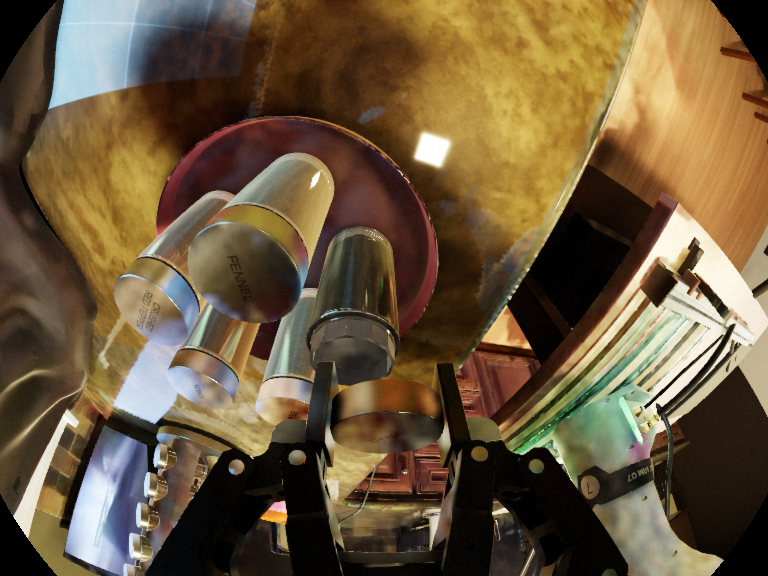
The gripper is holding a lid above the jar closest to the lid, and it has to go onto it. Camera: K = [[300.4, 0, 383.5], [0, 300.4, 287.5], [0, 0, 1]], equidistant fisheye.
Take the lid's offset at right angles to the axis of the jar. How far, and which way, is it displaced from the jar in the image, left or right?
14.8 mm right

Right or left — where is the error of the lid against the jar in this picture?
Right

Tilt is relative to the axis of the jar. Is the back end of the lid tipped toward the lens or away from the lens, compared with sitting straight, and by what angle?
Away from the lens, 2°

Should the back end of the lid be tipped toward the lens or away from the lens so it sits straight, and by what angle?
Toward the lens, 2°
